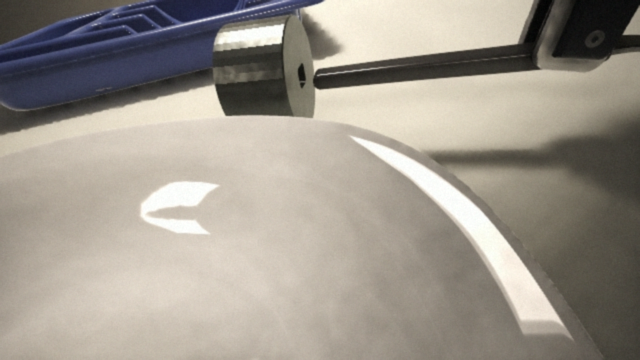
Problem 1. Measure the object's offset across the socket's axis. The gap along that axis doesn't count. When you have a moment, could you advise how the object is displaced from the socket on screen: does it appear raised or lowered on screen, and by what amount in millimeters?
Lowered, 2.2 mm
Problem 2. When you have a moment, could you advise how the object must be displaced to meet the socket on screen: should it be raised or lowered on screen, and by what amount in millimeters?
Raised, 2.2 mm
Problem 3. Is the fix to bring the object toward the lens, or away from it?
Away from the lens, 3.4 mm.
